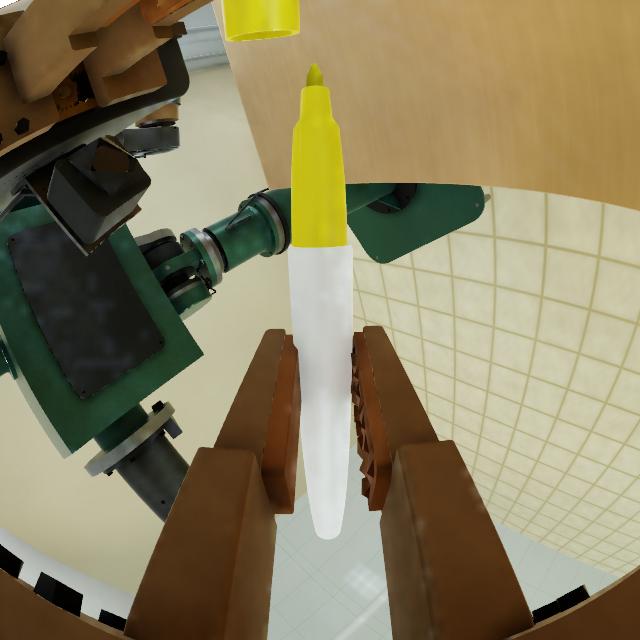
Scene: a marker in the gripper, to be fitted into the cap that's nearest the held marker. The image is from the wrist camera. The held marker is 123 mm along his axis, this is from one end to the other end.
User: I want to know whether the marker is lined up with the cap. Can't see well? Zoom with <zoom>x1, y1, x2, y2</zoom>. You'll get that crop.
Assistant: <zoom>220, 0, 450, 230</zoom>
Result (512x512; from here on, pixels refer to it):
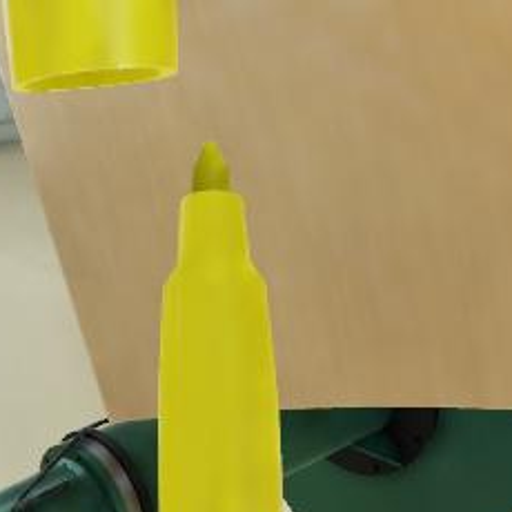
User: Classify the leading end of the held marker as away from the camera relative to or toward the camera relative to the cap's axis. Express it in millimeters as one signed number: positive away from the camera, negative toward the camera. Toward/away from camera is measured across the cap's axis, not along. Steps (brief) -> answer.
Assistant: Leading end at [209, 143], cap at [95, 78]
Gap along the axis ≈ 6.5 mm
Pushed straight in, it lands at [206, 74]
Its miss has a component of 3.7 px away from the camera
Scale that way ≈ 1.4 px/mm
Offset = 3.7 / 1.4 = 2.6 mm
So: 2.6
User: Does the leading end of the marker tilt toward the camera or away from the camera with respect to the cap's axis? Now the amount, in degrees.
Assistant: 26 degrees away
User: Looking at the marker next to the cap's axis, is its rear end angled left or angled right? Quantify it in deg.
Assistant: 2 degrees left
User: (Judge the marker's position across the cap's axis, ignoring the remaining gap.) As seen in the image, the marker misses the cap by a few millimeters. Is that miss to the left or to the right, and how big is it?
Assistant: To the right, 9.0 mm
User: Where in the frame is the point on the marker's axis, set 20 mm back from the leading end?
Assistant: [216, 355]
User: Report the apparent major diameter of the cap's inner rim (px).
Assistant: 146
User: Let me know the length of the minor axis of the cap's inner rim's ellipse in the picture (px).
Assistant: 17
